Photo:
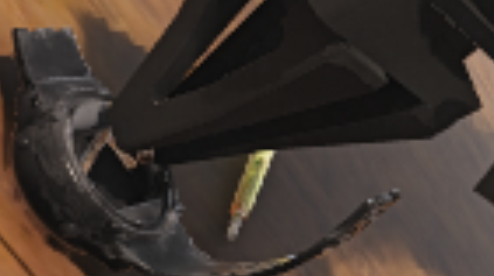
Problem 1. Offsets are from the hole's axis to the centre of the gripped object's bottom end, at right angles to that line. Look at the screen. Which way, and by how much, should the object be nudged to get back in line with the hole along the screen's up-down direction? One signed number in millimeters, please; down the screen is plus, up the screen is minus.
+7 mm
